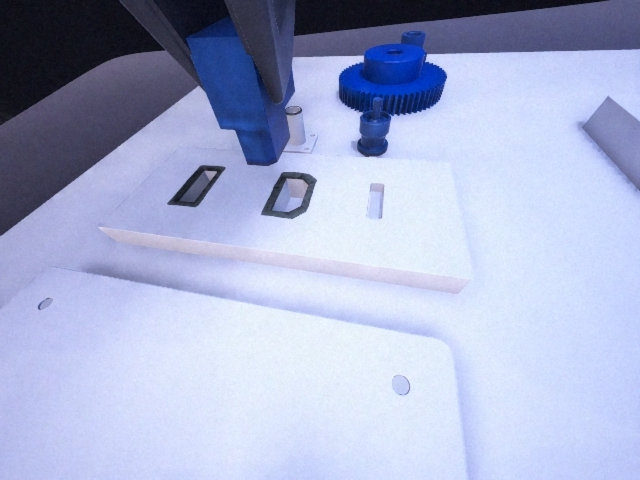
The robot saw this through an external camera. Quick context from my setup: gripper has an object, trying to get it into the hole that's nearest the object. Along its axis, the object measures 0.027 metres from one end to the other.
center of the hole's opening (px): (291, 193)
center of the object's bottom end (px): (271, 148)
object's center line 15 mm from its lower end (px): (256, 89)
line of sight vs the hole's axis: 50°
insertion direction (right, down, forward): [0.07, 0.61, 0.79]
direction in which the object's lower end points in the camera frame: [0.06, 0.60, 0.80]
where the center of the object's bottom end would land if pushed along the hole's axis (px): (283, 195)
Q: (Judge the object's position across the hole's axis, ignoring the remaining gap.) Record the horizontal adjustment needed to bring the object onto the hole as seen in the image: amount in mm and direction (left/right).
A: 3 mm right
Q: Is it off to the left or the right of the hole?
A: left
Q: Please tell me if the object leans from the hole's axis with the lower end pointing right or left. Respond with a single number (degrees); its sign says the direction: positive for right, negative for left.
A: 0
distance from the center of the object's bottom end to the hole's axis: 3 mm
